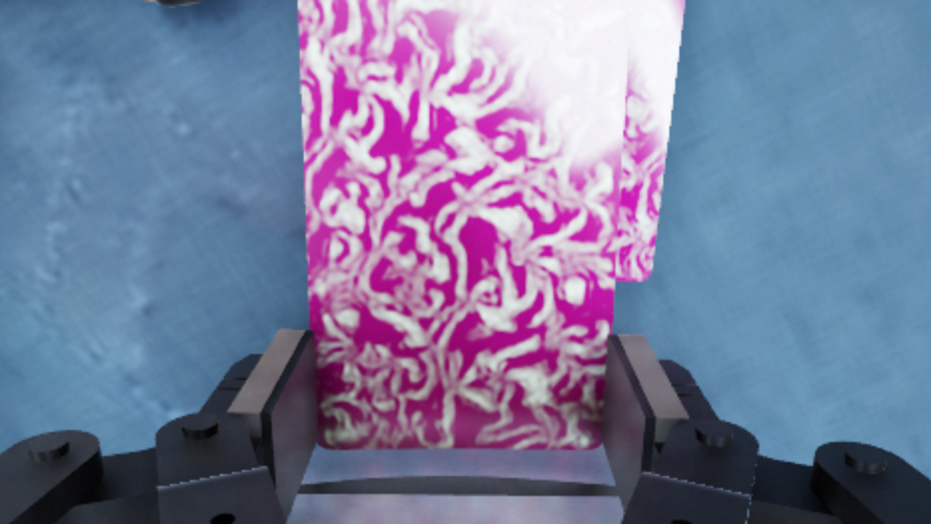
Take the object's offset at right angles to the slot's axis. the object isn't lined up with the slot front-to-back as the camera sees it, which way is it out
back, away from the camera

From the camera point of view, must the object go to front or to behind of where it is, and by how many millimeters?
To front, 4 mm

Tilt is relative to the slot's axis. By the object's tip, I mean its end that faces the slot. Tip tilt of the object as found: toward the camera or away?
As found, the tip is tilted 5.7° toward the camera.

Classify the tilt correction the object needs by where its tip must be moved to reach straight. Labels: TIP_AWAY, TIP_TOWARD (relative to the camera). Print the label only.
TIP_AWAY
